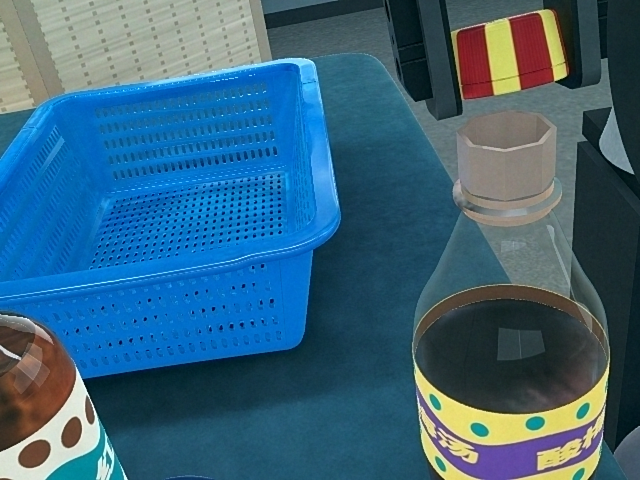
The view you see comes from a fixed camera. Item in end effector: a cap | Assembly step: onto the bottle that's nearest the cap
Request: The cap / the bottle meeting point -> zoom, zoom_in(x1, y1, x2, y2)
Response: zoom_in(380, 0, 600, 220)
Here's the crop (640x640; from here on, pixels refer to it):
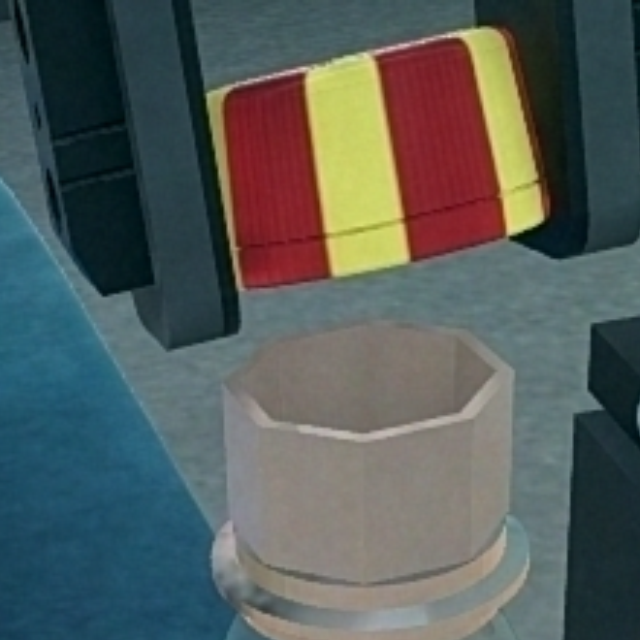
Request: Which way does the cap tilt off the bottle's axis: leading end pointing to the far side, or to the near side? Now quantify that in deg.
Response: near side, 16 deg
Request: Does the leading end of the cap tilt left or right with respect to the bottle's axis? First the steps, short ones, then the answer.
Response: Leading end at (376, 251)
10 mm back along its center line: (359, 145)
If it were straight, that would be at (375, 149)
The difference has a component of 16.2 px left
At about 11.09 px/mm, that's 16.2 / 11.09 = 1.5 mm
Its back end leans asin(1.5 / 10) = 9° that way, so its leading end points right
Final answer: right
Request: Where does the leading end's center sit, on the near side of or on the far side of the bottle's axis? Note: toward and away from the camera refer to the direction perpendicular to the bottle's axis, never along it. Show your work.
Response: Leading end at (376, 251), bottle at (365, 376)
Gap along the axis ≈ 7.9 mm
Pushed straight on, it lands at (377, 327)
Its miss has a component of 48.0 px to the far side
Scale that way ≈ 4.48 px/mm
Offset = 48.0 / 4.48 = 10.7 mm
Final answer: far side
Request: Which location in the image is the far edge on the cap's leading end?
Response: (382, 233)
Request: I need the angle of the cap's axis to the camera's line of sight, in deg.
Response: 84 deg
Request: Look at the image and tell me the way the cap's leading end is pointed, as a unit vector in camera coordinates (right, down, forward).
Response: [0.23, 0.94, 0.25]
